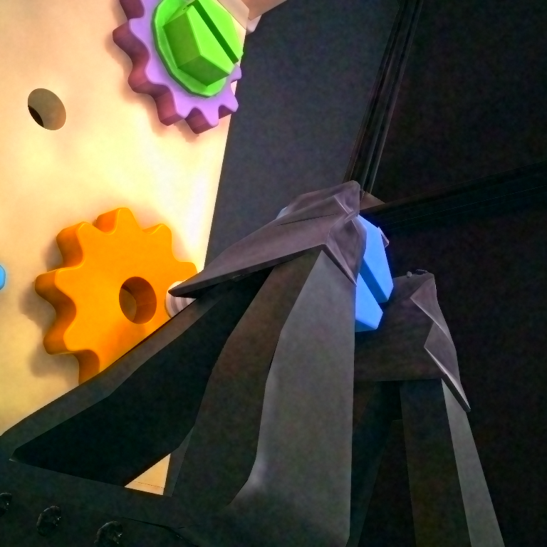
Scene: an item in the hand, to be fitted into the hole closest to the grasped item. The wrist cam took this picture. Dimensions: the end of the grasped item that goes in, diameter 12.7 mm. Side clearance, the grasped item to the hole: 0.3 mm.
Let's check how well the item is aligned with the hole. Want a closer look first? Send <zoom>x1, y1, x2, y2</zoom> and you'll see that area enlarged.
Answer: <zoom>110, 280, 220, 390</zoom>
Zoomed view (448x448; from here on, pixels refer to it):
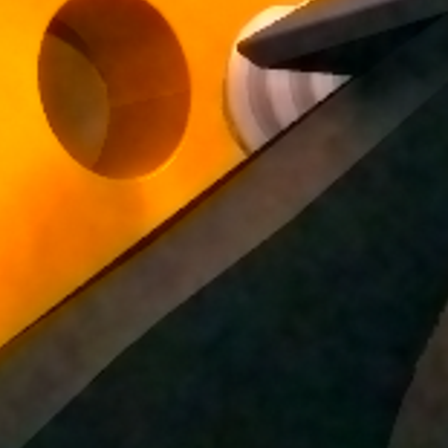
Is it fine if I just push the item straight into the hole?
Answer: Not yet. Shift the item 2.6 mm up in the image and 2.7 mm towards the camera. Then slide it straight in.
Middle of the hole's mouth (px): (117, 82)
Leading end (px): (274, 86)
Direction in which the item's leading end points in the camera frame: [-0.77, 0.16, 0.62]
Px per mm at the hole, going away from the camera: 11.1
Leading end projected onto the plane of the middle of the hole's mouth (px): (154, 112)
